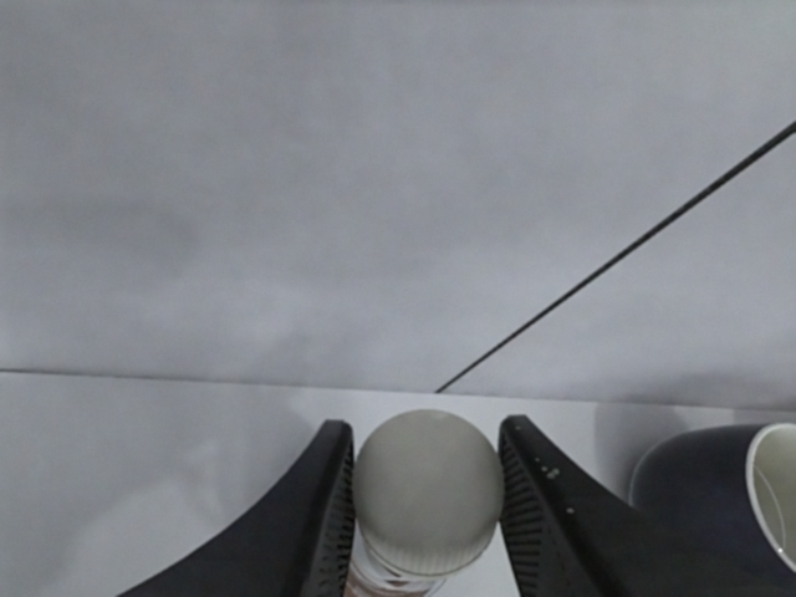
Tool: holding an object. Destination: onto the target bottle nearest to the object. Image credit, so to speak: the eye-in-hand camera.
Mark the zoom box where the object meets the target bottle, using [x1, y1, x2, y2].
[310, 347, 560, 597]
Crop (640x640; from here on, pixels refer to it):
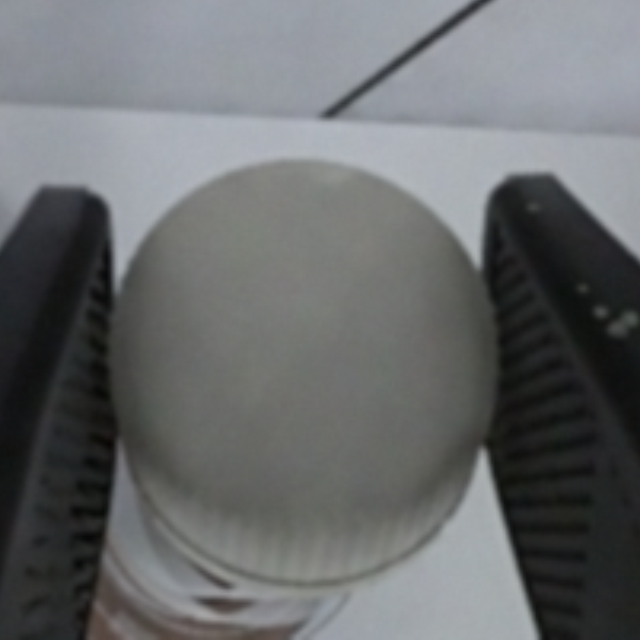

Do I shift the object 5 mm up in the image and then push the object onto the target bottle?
No. That move goes the wrong way. Swing the object's rear end 20 deg down in the image and 15 deg farther from the camera, pivoting on its leading end. Move the object 5 mm down in the image. Then push it straight on.

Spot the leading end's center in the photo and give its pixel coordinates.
[299, 401]

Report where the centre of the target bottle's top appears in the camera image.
[267, 469]

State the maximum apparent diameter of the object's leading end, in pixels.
368

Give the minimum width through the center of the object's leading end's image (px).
356

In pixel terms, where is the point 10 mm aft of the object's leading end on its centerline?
[301, 354]

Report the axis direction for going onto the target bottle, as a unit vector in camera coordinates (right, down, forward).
[-0.31, 0.42, 0.85]

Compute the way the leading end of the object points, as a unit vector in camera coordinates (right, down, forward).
[0.02, 0.67, 0.74]

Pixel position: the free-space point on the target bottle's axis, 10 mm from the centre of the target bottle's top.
[305, 463]

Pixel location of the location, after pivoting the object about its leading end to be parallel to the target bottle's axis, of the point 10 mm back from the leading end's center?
[342, 390]

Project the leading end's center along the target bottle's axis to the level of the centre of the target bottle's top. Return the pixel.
[263, 411]
